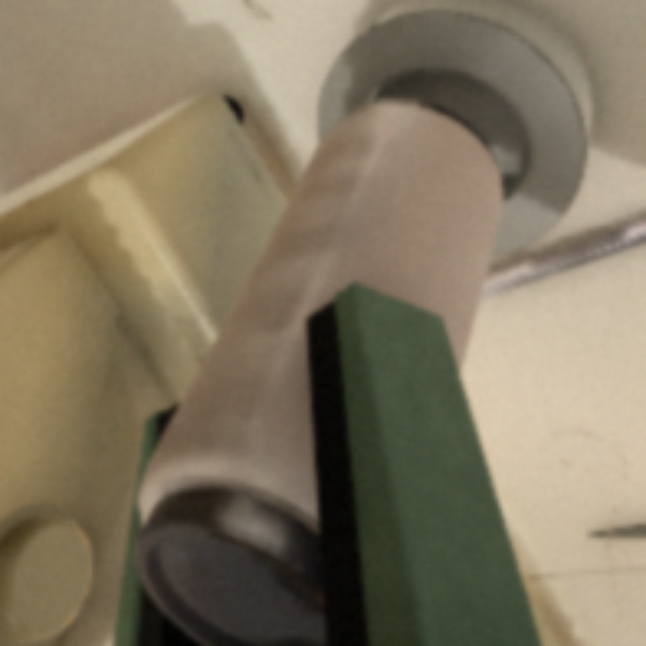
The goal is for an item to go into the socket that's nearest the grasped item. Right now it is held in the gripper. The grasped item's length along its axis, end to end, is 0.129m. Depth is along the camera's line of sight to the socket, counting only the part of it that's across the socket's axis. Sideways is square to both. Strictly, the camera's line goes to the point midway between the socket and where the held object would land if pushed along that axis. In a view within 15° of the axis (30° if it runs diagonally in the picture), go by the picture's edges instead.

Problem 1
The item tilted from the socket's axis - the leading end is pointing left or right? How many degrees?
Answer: Left, 5 degrees
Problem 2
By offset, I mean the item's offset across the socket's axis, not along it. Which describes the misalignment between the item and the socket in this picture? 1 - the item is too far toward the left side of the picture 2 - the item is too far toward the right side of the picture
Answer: 1
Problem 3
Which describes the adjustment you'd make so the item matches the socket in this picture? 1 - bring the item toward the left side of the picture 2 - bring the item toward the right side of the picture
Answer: 2
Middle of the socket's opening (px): (441, 143)
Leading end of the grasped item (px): (410, 170)
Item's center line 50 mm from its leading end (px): (369, 272)
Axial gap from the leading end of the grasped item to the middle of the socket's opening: 24 mm
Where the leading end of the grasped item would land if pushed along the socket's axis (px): (429, 138)
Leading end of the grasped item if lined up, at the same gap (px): (423, 175)
